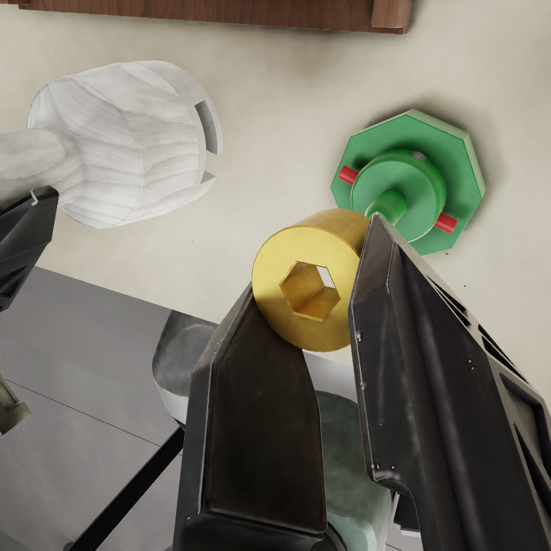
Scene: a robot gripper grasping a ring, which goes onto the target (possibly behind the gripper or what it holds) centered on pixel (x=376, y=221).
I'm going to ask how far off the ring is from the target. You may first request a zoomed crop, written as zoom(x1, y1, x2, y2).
zoom(240, 170, 420, 350)
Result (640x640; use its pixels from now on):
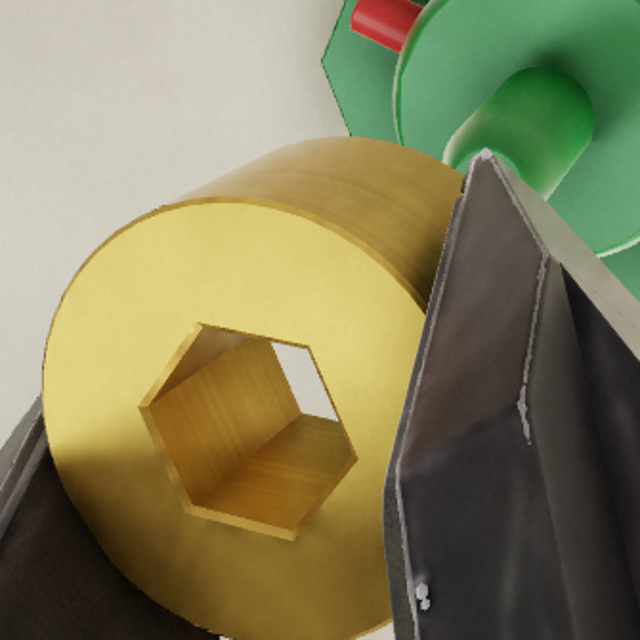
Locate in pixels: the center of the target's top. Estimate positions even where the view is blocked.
(486, 183)
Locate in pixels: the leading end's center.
(356, 342)
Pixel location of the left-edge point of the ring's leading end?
(169, 301)
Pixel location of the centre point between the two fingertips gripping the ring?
(302, 310)
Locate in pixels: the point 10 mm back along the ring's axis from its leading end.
(294, 392)
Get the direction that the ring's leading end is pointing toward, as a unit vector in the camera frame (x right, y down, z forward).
[0.46, -0.30, 0.83]
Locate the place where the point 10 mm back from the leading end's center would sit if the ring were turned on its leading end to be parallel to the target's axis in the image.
(297, 411)
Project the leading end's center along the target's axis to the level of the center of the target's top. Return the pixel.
(501, 169)
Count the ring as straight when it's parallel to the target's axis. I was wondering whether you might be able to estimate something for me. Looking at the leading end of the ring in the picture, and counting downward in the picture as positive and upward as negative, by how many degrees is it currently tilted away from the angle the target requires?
+7°
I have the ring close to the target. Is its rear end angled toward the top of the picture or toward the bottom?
Top
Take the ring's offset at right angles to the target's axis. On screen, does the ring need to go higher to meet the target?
No
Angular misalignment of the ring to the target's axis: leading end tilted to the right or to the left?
Right
